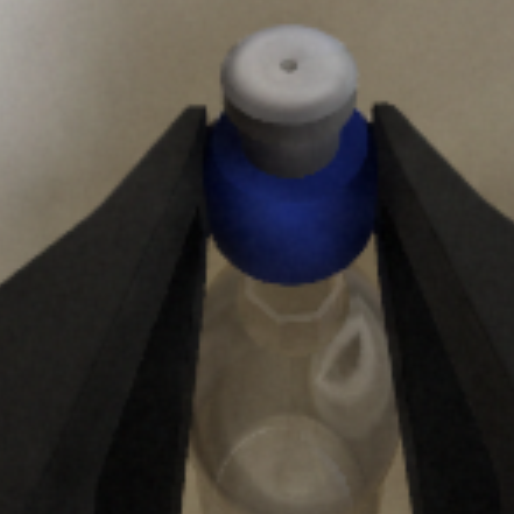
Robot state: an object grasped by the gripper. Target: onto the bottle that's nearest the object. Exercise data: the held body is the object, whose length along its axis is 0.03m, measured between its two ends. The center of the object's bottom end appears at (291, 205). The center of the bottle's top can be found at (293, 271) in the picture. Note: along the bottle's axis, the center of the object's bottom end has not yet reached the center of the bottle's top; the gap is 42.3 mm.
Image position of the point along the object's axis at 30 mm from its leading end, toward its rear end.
(288, 65)
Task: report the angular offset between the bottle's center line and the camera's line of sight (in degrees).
25 degrees
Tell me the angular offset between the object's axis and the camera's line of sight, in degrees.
36 degrees
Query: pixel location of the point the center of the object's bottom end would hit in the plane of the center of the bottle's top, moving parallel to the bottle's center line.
(289, 320)
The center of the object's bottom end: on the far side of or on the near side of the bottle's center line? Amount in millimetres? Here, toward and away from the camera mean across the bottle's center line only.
near side, 9.6 mm
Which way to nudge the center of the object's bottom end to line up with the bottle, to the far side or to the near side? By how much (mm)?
far side, 9.6 mm
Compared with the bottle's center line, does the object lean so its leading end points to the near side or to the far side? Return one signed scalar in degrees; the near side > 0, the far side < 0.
+6
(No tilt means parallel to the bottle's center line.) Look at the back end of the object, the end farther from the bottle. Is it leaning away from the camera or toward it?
Away
